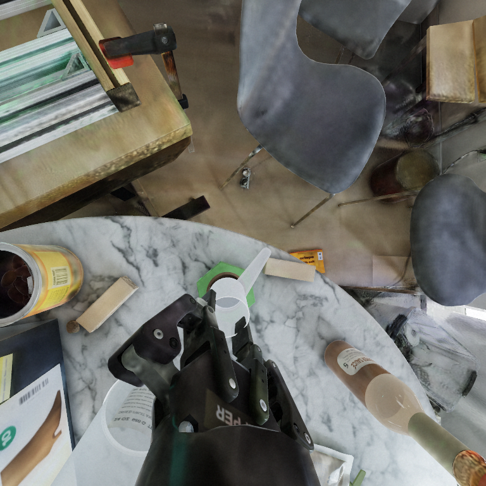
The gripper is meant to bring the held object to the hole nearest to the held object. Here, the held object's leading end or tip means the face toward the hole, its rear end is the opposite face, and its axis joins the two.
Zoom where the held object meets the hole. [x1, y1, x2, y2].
[180, 250, 280, 350]
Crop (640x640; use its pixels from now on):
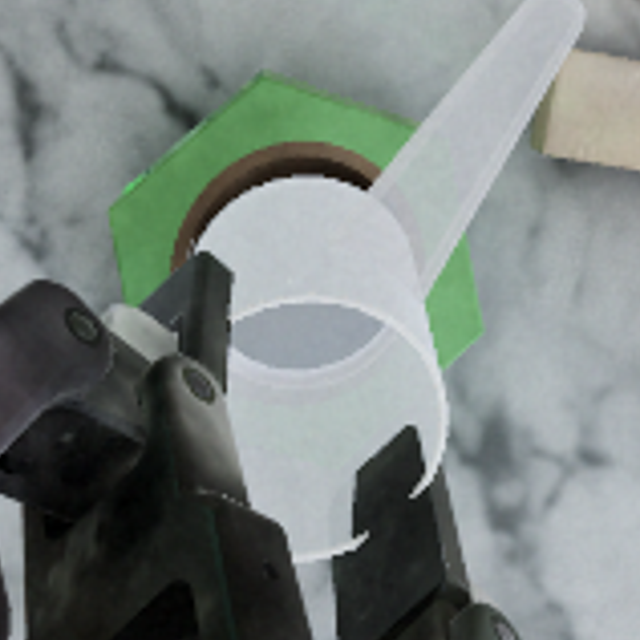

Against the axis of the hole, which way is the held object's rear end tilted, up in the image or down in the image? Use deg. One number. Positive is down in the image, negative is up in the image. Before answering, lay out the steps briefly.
Leading end at [302, 279]
30 mm back along its center line: [303, 366]
If it were straight, that would be at [307, 318]
The difference has a component of 49.0 px down in the image
At about 5.91 px/mm, that's 49.0 / 5.91 = 8.3 mm
Its rear end leans asin(8.3 / 30) = 16° that way, so its leading end points up in the image
Final answer: 16

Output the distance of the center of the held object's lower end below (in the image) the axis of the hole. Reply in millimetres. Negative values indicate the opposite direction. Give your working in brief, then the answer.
Leading end at [302, 279], hole at [299, 272]
Gap along the axis ≈ 7.6 mm
Pushed straight in, it lands at [301, 270]
Its miss has a component of 1.8 px up in the image
Scale that way ≈ 4.97 px/mm
Offset = 1.8 / 4.97 = 0.4 mm
Final answer: -0.4

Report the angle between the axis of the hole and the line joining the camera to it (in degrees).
12

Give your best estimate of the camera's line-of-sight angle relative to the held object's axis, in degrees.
29

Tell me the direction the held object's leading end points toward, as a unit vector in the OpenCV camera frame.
[-0.09, -0.23, 0.97]

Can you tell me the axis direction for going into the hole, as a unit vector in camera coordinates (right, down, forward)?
[-0.12, 0.05, 0.99]
